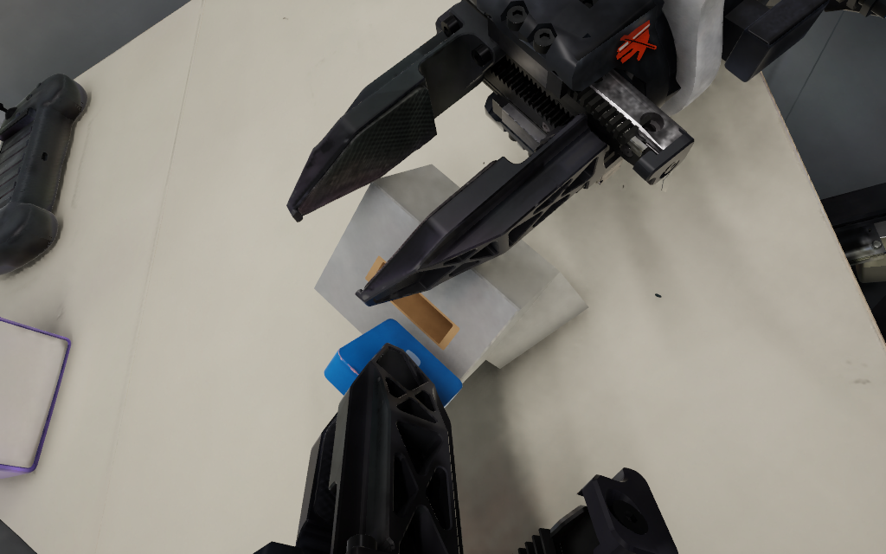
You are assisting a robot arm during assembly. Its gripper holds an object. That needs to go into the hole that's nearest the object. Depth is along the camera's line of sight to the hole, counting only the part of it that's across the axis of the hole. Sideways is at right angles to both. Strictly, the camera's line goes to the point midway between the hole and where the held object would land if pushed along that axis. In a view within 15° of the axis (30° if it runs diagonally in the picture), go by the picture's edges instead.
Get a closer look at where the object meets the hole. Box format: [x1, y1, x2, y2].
[260, 240, 560, 540]
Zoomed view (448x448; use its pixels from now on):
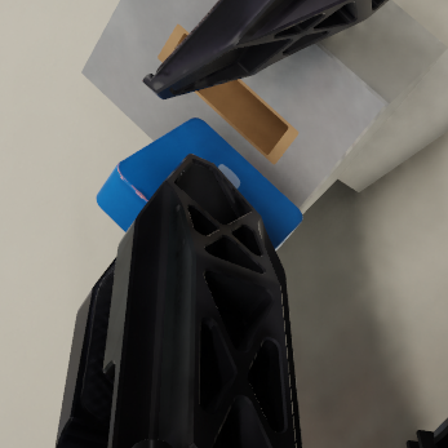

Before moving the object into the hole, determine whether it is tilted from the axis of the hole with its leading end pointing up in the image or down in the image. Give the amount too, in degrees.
1° down

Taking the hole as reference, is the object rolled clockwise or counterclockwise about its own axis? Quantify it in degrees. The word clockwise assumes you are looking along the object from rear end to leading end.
0°

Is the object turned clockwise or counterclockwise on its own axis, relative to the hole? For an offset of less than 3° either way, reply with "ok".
ok

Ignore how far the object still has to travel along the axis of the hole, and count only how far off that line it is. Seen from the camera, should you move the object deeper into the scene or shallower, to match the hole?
Deeper

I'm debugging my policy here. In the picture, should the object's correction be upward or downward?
Upward

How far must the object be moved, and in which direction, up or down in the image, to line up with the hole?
17 mm up

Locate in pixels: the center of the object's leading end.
(240,177)

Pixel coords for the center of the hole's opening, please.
(226,94)

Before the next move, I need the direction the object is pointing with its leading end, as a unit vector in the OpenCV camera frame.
[0.42, -0.24, 0.87]

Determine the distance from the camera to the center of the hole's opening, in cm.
20.0 cm

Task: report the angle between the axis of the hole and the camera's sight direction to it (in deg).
38

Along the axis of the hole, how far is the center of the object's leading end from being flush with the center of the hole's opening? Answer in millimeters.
14 mm

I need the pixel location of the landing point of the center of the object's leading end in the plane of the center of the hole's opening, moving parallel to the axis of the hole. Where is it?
(271,152)
